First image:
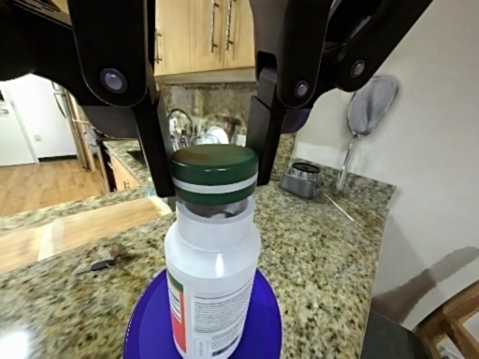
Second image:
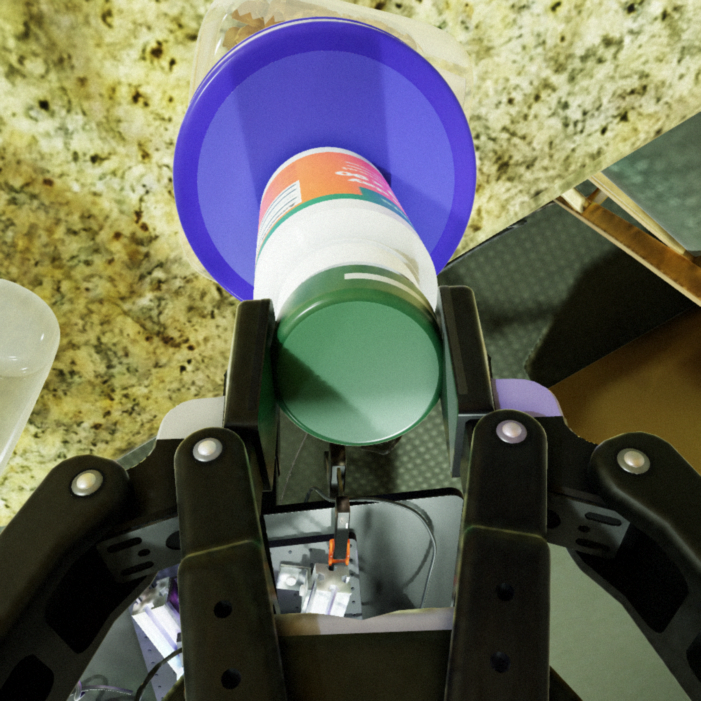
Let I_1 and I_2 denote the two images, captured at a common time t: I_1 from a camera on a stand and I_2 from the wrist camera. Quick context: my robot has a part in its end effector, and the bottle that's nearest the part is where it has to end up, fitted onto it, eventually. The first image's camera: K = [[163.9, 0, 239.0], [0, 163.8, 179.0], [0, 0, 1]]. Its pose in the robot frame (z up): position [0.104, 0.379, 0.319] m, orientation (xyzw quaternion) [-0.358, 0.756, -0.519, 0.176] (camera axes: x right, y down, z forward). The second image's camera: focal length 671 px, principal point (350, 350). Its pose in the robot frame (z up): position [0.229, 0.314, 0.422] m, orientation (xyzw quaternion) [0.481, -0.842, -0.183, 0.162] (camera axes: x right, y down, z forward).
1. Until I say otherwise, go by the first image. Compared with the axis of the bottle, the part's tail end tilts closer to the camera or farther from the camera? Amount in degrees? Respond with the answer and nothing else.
0.9 deg closer
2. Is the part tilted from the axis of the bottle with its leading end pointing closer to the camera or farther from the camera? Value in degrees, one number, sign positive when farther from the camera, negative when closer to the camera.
0.9
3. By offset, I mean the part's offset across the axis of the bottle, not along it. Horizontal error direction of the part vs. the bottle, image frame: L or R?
L
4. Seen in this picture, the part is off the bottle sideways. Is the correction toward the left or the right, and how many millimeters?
Toward the right, 0.7 mm
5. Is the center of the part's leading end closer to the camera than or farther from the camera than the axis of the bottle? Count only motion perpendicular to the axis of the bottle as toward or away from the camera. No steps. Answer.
farther
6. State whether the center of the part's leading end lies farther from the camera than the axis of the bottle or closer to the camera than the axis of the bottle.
farther
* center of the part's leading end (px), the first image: (216, 183)
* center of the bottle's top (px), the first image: (217, 198)
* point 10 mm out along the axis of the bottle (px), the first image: (218, 180)
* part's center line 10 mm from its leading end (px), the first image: (215, 163)
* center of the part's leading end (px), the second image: (356, 342)
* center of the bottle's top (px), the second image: (355, 334)
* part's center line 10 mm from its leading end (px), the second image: (357, 363)
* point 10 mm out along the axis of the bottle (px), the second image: (359, 354)
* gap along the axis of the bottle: 7.6 mm
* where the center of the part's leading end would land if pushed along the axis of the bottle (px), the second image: (353, 328)
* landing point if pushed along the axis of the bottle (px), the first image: (215, 196)
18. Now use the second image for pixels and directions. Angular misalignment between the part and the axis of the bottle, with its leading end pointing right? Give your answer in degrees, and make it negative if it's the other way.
4.8
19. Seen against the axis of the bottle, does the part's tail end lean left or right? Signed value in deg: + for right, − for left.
-4.8
